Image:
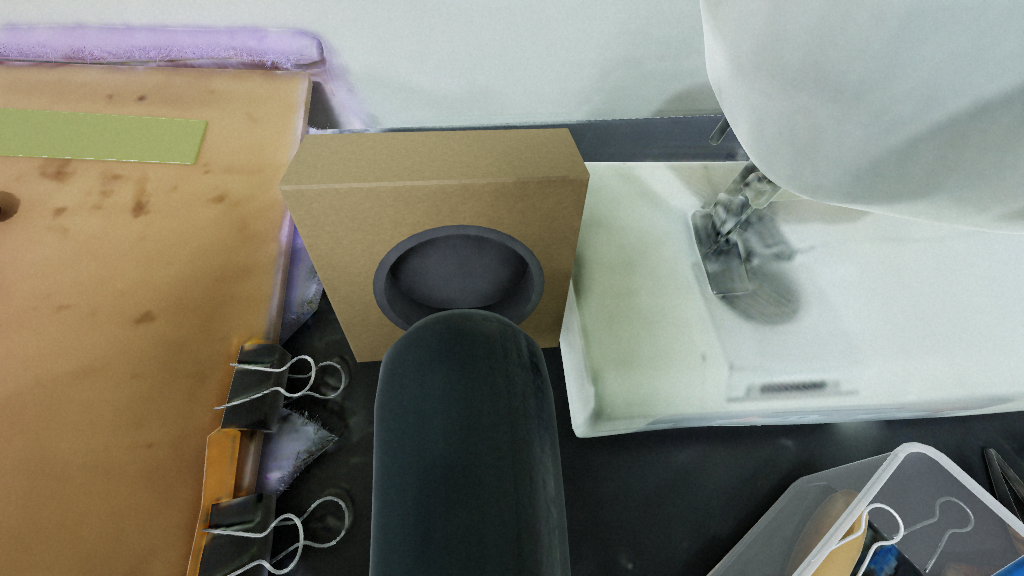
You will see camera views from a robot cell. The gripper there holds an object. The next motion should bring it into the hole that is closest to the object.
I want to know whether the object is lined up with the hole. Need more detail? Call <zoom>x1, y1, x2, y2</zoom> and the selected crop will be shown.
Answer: <zoom>240, 86, 730, 576</zoom>
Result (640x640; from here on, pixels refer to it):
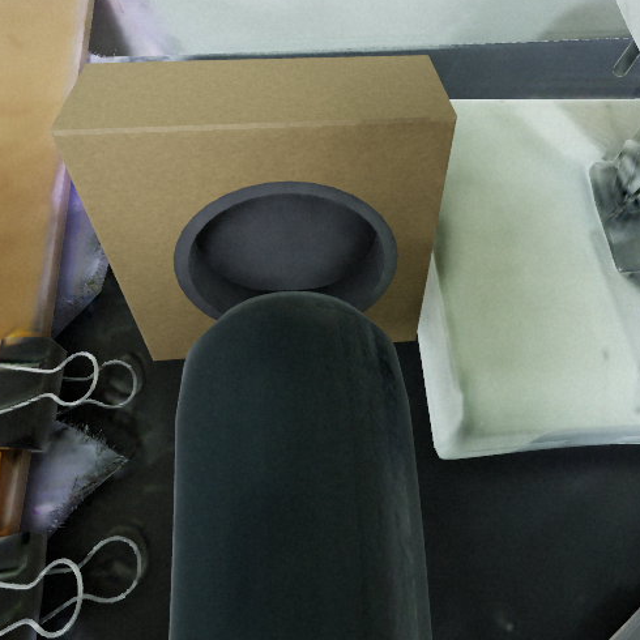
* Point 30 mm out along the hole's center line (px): [291, 362]
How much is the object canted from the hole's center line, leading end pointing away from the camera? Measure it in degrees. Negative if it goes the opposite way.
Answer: 0
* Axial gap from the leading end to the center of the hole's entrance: 0.0190 m
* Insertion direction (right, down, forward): [-0.11, -0.72, 0.69]
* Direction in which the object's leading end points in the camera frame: [-0.10, -0.72, 0.69]
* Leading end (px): [292, 340]
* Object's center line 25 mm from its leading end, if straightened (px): [295, 431]
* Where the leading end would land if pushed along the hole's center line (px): [290, 285]
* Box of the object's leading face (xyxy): [209, 286, 371, 382]
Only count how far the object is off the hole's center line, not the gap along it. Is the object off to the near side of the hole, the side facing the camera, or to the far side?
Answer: far
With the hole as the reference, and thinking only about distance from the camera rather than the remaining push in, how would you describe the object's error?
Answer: Further from the camera than the target
